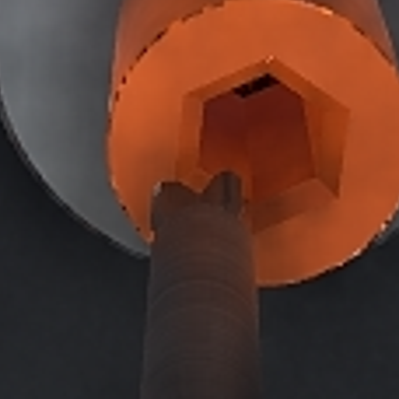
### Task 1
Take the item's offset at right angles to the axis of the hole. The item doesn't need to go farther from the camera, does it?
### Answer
No, it doesn't.

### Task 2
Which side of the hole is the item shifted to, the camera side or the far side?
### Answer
The far side, 5 mm.

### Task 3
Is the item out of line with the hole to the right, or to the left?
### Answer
left
